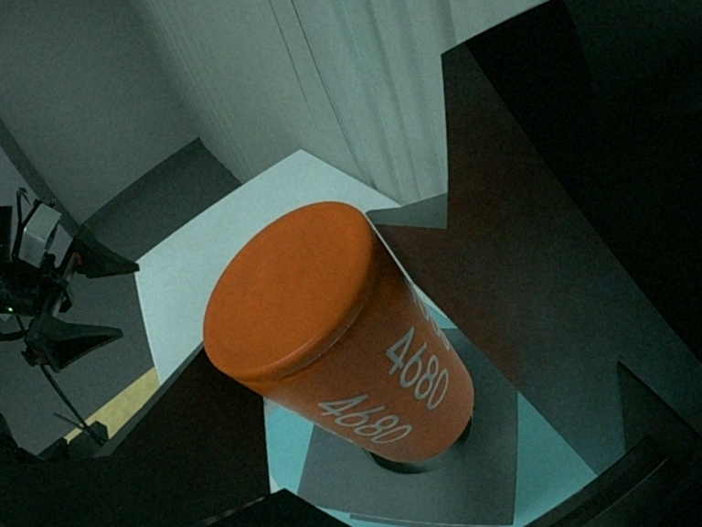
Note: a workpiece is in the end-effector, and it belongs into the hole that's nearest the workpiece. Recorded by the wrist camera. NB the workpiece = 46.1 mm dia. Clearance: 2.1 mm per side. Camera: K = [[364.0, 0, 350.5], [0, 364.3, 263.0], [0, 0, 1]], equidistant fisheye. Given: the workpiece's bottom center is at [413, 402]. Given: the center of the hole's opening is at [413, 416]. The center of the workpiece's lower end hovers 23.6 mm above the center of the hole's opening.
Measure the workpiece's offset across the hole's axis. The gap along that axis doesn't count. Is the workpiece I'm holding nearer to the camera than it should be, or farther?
It's nearer than it should be.

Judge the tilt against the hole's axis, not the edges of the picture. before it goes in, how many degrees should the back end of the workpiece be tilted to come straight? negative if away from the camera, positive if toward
+5°

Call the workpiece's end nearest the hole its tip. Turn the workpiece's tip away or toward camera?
away

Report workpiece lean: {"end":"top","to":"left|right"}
{"end":"top","to":"left"}

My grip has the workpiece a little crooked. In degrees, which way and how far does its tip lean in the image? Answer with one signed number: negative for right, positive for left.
-13°

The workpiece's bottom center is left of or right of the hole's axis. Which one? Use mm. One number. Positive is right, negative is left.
2

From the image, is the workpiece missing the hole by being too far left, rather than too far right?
No

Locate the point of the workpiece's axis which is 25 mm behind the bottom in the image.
[384, 377]

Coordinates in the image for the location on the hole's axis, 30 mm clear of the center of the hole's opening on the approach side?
[402, 392]

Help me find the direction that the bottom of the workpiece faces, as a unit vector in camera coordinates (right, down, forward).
[0.49, 0.61, 0.62]

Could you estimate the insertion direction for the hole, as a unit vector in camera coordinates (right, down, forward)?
[0.27, 0.66, 0.70]

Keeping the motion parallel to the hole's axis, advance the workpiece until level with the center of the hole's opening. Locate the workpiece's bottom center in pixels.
[420, 420]

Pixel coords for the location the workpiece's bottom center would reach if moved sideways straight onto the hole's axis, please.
[405, 398]
